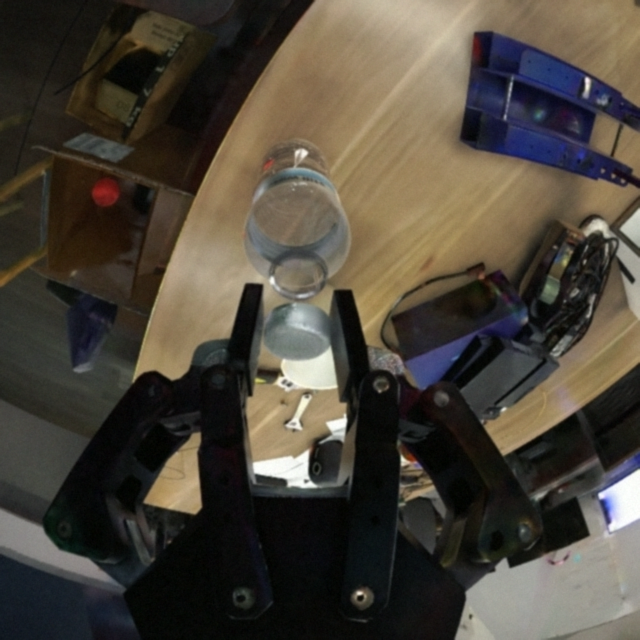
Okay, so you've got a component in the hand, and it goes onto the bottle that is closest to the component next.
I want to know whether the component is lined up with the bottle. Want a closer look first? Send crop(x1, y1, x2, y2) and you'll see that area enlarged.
crop(190, 210, 370, 390)
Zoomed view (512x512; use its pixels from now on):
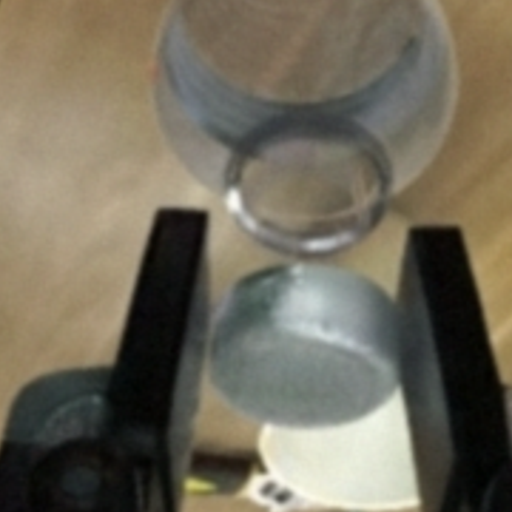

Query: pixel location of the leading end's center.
(305, 320)

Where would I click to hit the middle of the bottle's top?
(306, 219)

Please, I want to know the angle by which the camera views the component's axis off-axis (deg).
56°

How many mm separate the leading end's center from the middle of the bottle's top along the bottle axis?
27.7 mm

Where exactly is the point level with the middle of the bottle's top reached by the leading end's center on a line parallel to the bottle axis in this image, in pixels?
(303, 199)

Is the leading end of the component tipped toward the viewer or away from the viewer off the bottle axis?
toward

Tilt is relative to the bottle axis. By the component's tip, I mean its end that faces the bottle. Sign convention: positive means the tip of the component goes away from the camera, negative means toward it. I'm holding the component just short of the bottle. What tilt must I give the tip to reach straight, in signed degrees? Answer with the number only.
11

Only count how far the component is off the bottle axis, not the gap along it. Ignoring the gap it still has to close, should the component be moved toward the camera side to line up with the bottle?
No

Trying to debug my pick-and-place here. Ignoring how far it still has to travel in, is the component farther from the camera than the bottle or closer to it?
Closer

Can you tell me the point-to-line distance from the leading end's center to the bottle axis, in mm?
4.2 mm
